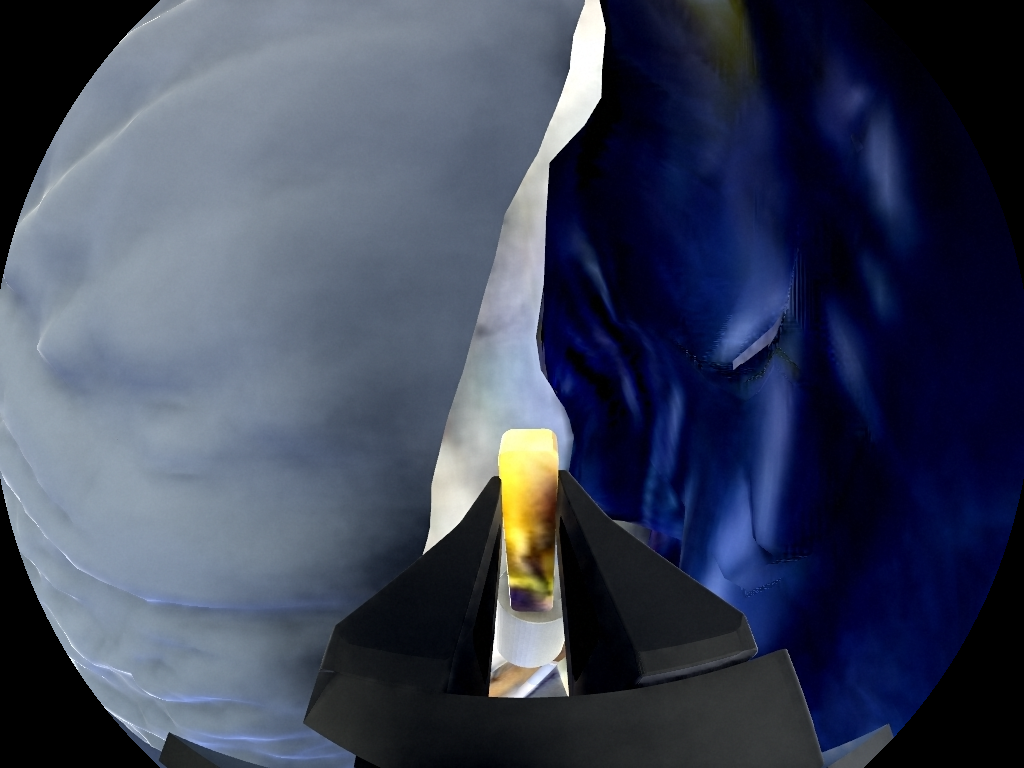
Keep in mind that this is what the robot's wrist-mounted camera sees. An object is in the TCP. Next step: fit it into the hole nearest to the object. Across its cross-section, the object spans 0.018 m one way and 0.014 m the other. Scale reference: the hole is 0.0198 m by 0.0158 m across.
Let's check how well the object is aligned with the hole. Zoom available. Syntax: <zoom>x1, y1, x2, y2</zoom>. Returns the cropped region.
<zoom>430, 480, 640, 690</zoom>
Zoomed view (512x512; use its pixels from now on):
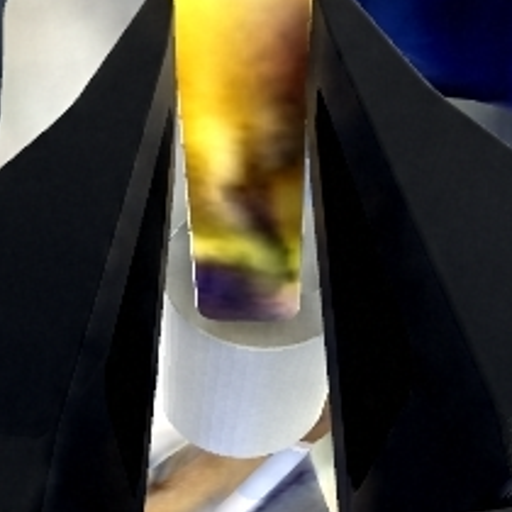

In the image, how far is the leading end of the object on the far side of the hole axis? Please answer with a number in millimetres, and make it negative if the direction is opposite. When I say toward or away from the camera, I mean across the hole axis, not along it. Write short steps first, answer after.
Leading end at (248, 293), hole at (262, 267)
Gap along the axis ≈ 4.9 mm
Pushed straight in, it lands at (246, 307)
Its miss has a component of 42.4 px toward the camera
Scale that way ≈ 4.06 px/mm
Offset = 42.4 / 4.06 = 10.4 mm
So: -10.4

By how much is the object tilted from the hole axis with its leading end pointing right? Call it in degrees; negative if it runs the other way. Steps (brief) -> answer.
Leading end at (248, 293)
50 mm back along its center line: (245, 104)
If it were straight, that would be at (276, 103)
The difference has a component of 30.2 px left
At about 6.82 px/mm, that's 30.2 / 6.82 = 4.4 mm
Its tail end leans asin(4.4 / 50) = 5° that way, so its leading end points right
So: +5

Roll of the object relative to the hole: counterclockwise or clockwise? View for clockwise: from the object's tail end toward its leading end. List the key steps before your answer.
Across its leading end, its midline runs from (204, 292) to (293, 293)
Matched to the hole, that would run from (205, 301) to (292, 285)
So it's rolled about 14° clockwise
So: clockwise

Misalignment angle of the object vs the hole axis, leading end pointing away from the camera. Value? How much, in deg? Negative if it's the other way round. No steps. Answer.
+1

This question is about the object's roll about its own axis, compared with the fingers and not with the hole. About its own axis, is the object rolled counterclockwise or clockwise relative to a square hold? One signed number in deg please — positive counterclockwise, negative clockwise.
-3

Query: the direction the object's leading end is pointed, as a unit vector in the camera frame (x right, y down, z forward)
[0.05, 0.93, 0.36]

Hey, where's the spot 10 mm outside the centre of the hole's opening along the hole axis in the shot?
(267, 236)

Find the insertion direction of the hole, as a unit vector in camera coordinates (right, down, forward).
[-0.04, 0.93, 0.36]
